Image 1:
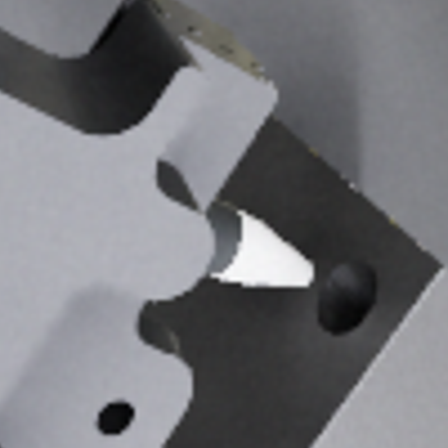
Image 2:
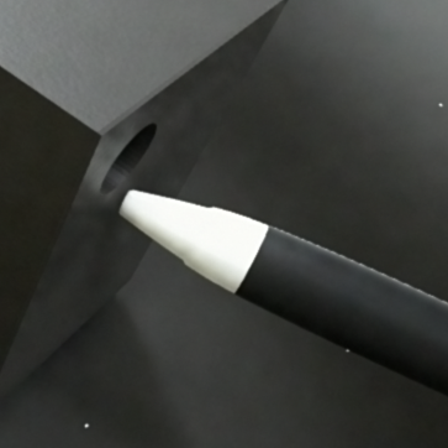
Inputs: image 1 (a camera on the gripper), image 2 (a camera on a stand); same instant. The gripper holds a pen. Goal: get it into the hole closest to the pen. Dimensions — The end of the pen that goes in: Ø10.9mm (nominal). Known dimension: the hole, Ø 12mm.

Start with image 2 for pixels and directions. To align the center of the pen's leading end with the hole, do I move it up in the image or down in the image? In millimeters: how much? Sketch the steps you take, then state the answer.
Leading end at x=124, y=201, hole at x=128, y=159
Gap along the axis ≈ 1.4 mm
Pushed straight in, it lands at x=116, y=195
Its miss has a component of 36.4 px down in the image
Scale that way ≈ 7.16 px/mm
Offset = 36.4 / 7.16 = 5.1 mm
=> 5.1 mm up

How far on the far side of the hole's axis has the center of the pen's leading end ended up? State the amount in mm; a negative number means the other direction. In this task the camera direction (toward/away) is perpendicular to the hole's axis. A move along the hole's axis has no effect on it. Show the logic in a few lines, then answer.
Image 2: leading end at x=124, y=201, hole at x=128, y=159
Image 1: leading end at x=305, y=274, hole at x=346, y=296
Let g be the gap along the axis, d the offset away from image 2's camera, and s the offset downward in image 2
s ≈ 5.1 mm
In image 2 it looks 3.1 mm out along the axis: 0.97 g + 0.22 d = 3.1
In image 1 it looks 1.5 mm across the axis (down is positive): 0.66 d - 0.75 s = 1.5
Solving: g = 1.4 mm, d = 8.1 mm
=> +8.1

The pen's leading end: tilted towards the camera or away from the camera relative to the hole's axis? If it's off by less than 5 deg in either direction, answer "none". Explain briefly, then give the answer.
If it were straight, the pen would be seen about 78° from end-on
It's seen about 85° from end-on
Its rear end leans 85 - 78 = 7° away from the camera, so its leading end points towards the camera
=> Towards

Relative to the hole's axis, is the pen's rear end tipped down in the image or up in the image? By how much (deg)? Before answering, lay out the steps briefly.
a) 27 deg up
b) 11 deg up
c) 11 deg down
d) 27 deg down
Leading end at x=124, y=201
30 mm back along its center line: x=340, y=300
If it were straight, that would be at x=316, y=340
The difference has a component of 46.1 px up in the image
At about 7.82 px/mm, that's 46.1 / 7.82 = 5.9 mm
Its rear end leans asin(5.9 / 30) = 11° that way, so its leading end points down in the image
=> b
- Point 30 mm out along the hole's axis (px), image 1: x=221, y=192
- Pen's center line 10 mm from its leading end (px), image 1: x=260, y=256
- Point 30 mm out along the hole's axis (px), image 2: x=335, y=302
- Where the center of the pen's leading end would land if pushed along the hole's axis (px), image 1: x=310, y=278
